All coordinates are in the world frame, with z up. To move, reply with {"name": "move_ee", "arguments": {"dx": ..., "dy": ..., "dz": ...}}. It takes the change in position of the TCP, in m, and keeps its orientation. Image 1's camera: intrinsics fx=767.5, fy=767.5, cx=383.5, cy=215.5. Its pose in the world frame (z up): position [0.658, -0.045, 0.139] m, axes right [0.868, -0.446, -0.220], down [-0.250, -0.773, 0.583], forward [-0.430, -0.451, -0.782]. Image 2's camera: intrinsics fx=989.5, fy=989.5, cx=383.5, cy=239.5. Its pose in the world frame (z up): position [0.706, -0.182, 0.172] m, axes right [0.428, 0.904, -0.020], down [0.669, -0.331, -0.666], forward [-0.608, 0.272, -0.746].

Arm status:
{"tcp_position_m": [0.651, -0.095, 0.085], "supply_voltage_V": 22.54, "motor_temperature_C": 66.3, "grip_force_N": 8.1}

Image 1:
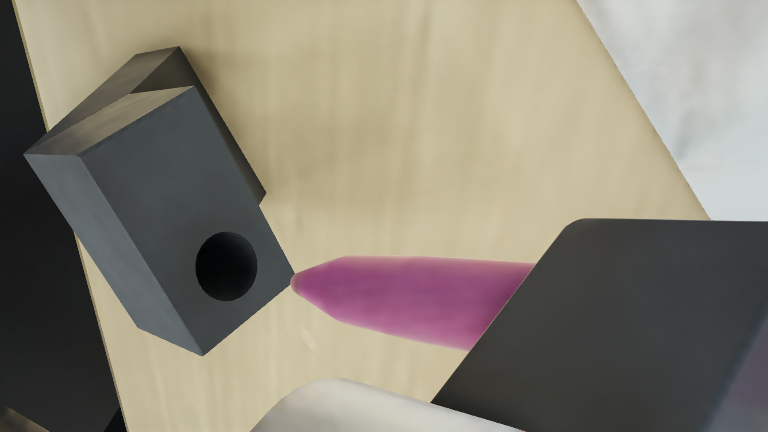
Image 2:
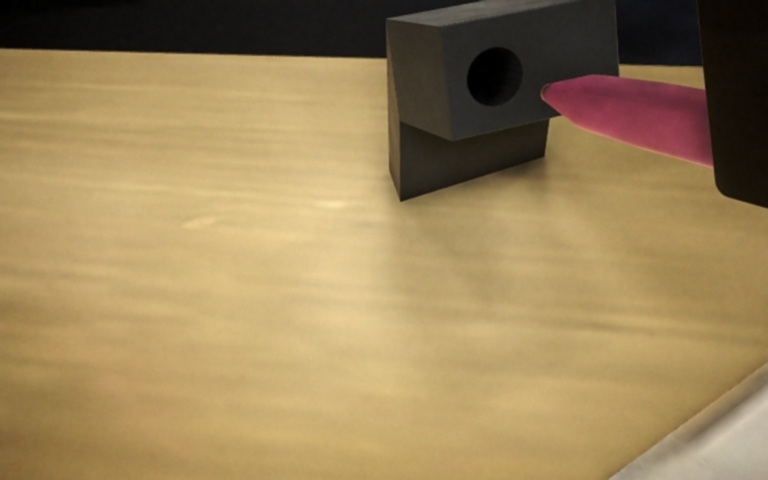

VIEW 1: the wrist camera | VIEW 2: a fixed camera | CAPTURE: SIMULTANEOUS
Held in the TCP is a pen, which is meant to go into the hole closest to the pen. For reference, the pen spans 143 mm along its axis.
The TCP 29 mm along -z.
{"name": "move_ee", "arguments": {"dx": 0.000, "dy": 0.000, "dz": -0.029}}
